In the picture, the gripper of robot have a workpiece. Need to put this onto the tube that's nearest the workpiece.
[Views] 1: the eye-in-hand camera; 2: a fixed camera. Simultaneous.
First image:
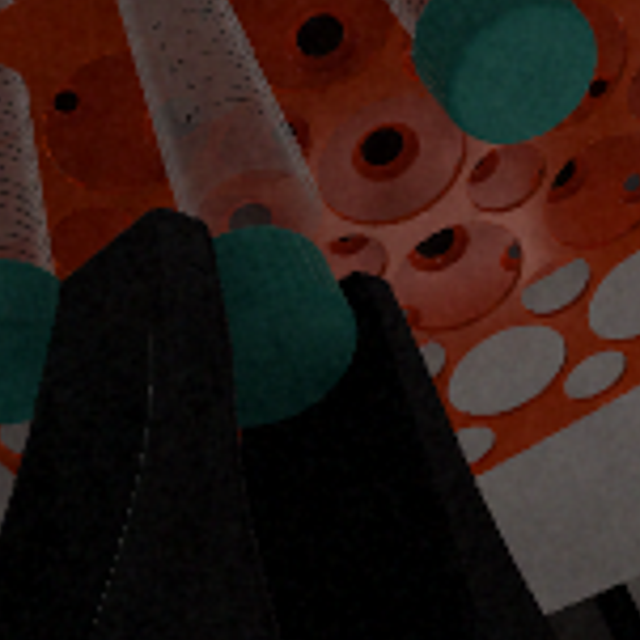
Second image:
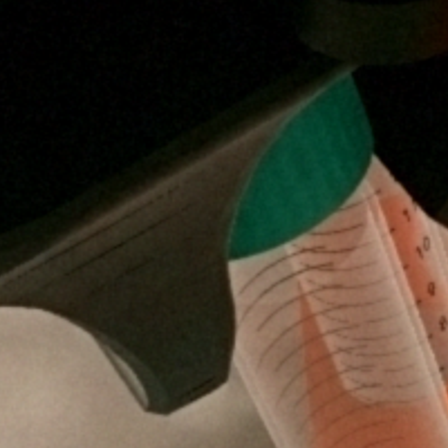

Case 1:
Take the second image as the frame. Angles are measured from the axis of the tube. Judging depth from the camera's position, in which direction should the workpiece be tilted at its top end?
Toward the camera's position

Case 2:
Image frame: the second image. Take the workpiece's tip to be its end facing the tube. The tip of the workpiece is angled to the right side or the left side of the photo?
It is angled to the left side.

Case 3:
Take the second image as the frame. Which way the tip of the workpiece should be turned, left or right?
It should be turned to the right.

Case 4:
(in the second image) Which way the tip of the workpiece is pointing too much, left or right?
It points too much to the left.

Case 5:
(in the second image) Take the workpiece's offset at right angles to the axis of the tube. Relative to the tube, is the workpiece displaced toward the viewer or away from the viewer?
Toward the viewer

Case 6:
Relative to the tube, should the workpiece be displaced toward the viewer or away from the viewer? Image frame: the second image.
Away from the viewer

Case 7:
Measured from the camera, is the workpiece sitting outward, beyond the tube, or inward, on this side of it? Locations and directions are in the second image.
Inward
